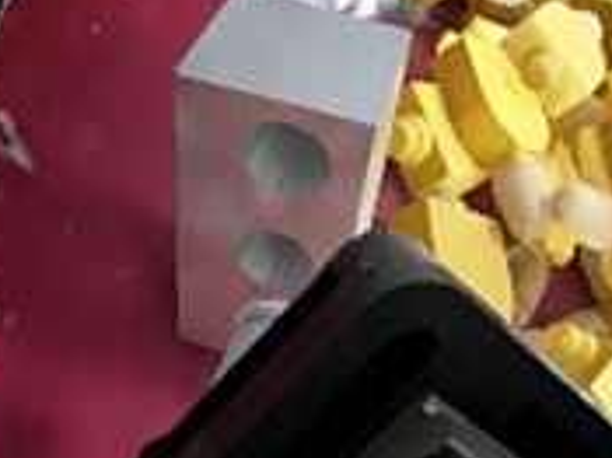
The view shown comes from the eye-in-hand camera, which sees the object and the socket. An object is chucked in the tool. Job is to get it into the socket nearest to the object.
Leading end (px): (282, 327)
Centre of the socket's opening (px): (274, 260)
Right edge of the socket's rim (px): (313, 277)
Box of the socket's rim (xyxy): [234, 230, 315, 289]
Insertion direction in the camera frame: [0.30, -0.64, 0.71]
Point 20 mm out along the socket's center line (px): (250, 313)
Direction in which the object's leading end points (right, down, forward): [0.31, -0.63, 0.71]
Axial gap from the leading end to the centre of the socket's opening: 26 mm
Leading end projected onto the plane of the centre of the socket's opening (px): (311, 257)
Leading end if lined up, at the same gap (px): (243, 329)
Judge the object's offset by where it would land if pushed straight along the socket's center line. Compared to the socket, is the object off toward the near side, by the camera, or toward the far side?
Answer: Toward the near side, 8 mm.
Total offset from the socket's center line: 12 mm
